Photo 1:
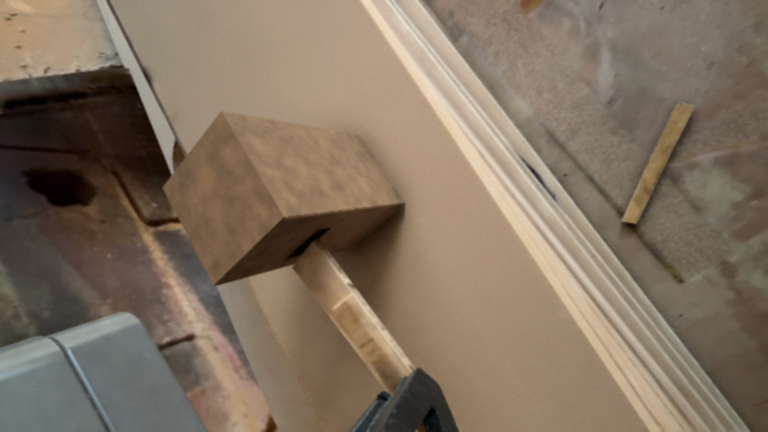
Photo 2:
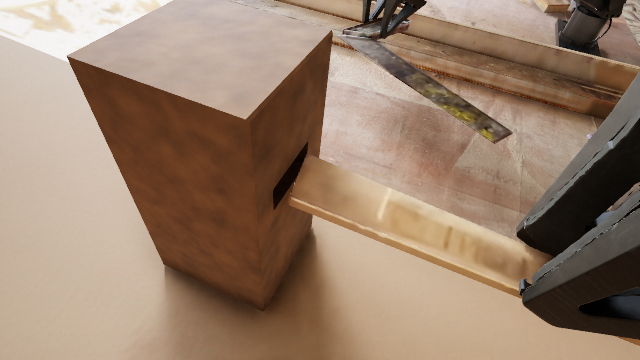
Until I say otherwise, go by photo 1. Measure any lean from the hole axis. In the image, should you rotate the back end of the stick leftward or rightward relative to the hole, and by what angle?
Leftward, 7°
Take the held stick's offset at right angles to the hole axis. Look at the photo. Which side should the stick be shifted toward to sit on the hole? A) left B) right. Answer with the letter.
B
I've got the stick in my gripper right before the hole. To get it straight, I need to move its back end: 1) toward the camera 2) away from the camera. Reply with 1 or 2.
1
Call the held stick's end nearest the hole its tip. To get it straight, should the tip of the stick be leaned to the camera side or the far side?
Lean it 2° to the far side.
